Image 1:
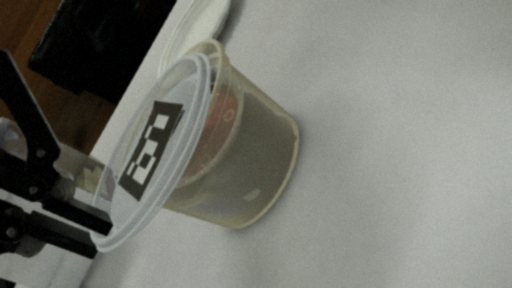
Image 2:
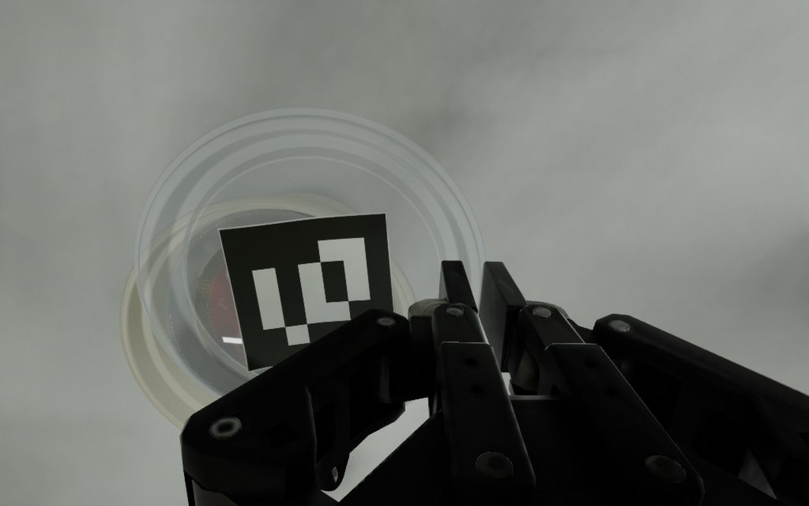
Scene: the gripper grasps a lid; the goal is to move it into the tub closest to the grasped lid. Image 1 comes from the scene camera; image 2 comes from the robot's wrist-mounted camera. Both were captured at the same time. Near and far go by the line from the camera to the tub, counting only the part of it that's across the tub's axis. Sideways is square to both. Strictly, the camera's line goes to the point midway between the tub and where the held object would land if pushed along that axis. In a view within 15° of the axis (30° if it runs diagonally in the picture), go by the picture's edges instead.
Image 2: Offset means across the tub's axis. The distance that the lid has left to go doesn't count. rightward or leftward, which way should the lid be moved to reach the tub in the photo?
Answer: leftward
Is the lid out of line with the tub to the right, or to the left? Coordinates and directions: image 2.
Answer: right
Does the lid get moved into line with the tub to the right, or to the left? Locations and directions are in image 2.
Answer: left
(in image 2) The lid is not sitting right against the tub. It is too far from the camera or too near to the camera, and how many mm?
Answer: Too near to the camera, by 32.8 mm.
